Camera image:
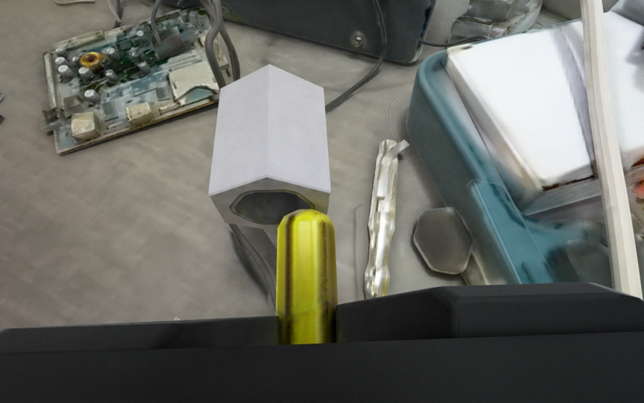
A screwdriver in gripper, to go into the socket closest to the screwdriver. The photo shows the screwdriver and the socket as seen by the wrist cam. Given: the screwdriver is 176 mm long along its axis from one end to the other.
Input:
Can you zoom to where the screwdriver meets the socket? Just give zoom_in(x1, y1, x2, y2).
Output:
zoom_in(220, 150, 430, 360)
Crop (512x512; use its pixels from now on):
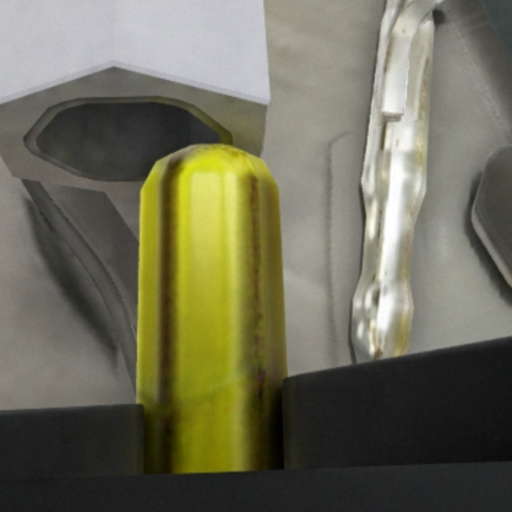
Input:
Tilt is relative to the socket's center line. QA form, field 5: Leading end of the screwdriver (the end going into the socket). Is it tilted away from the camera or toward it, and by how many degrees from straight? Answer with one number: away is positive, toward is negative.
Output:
-13°
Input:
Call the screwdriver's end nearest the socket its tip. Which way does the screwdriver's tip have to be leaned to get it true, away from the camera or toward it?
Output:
Away
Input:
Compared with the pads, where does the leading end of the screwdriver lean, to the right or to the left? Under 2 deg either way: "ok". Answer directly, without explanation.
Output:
ok
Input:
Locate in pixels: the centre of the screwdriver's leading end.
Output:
x=208, y=148
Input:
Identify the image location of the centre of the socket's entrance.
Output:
x=130, y=143
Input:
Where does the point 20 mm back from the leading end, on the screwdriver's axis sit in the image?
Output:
x=212, y=293
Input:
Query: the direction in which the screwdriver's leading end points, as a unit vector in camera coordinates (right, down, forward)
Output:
[-0.04, -0.97, 0.22]
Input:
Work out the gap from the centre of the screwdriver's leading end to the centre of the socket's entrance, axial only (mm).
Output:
1.1 mm
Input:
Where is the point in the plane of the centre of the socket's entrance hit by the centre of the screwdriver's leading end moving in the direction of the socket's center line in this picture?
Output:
x=208, y=142
